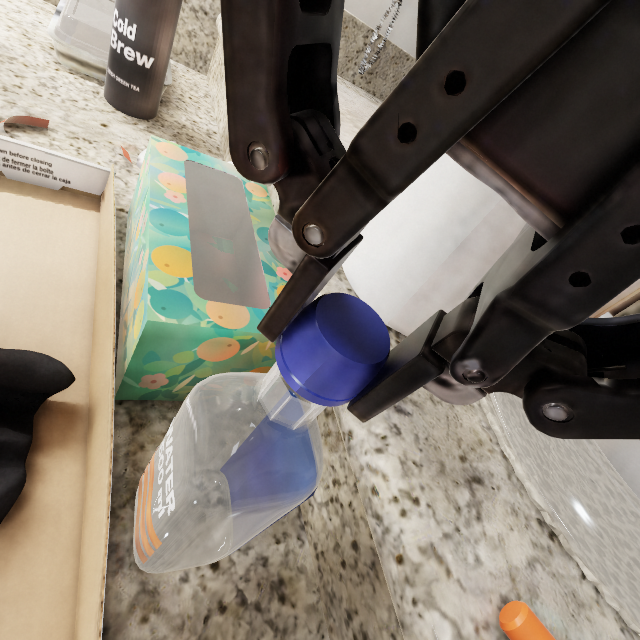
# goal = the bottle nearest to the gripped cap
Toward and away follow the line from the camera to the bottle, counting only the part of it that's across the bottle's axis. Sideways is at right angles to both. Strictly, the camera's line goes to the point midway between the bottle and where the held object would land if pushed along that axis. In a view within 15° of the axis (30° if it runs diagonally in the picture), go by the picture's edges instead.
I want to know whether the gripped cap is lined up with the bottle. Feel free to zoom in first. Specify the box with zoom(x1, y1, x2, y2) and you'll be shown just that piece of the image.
zoom(230, 280, 450, 500)
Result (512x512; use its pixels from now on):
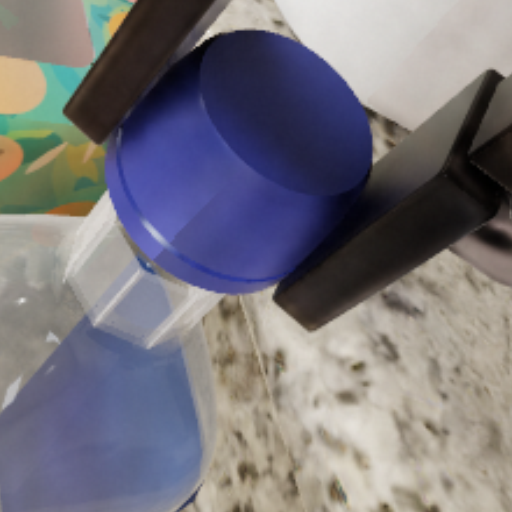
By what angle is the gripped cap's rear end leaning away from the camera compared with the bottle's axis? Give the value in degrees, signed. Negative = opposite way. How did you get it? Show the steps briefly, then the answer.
If it were straight, the gripped cap would be seen about 47° from end-on
It's seen about 43° from end-on
Its rear end leans 47 - 43 = 4° toward the camera, so its lower end points away from the camera
Final answer: -4
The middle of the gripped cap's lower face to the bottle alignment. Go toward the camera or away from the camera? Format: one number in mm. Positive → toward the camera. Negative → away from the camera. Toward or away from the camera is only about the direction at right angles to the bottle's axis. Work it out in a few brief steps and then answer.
Lower end at (207, 193), bottle at (179, 227)
Gap along the axis ≈ 19.4 mm
Pushed straight on, it lands at (146, 262)
Its miss has a component of 47.7 px toward the camera
Scale that way ≈ 4.74 px/mm
Offset = 47.7 / 4.74 = 10.1 mm
Final answer: -10.1
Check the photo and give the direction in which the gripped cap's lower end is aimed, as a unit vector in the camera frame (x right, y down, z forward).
[-0.47, 0.57, 0.68]
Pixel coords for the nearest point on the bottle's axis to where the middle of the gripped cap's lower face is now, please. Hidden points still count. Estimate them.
(239, 159)
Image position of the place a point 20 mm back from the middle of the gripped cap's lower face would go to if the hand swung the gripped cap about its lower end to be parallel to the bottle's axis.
(283, 105)
